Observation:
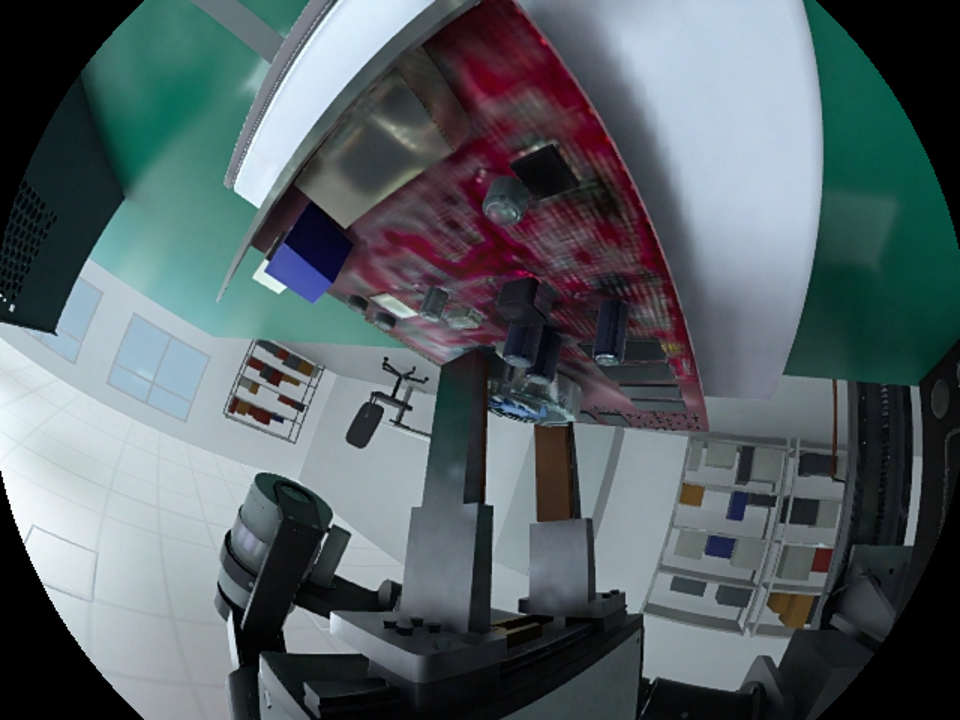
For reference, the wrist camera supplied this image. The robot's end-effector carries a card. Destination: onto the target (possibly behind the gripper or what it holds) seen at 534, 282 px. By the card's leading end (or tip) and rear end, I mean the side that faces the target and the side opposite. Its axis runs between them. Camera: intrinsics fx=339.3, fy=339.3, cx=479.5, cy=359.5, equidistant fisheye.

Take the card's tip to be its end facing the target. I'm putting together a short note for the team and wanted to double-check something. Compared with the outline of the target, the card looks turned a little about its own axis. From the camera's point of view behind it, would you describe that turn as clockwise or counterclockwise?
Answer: Counterclockwise

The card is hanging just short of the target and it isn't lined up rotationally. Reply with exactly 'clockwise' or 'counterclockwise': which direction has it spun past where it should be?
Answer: counterclockwise

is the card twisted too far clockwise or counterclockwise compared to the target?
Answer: counterclockwise

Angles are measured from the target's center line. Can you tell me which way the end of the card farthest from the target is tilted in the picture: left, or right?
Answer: Right

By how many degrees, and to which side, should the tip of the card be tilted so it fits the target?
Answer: 2° to the right

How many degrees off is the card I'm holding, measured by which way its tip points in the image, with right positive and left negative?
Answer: -2°

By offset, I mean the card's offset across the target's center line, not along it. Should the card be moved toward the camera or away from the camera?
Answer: toward the camera

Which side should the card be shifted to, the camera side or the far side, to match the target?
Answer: The camera side, 16.8 mm.
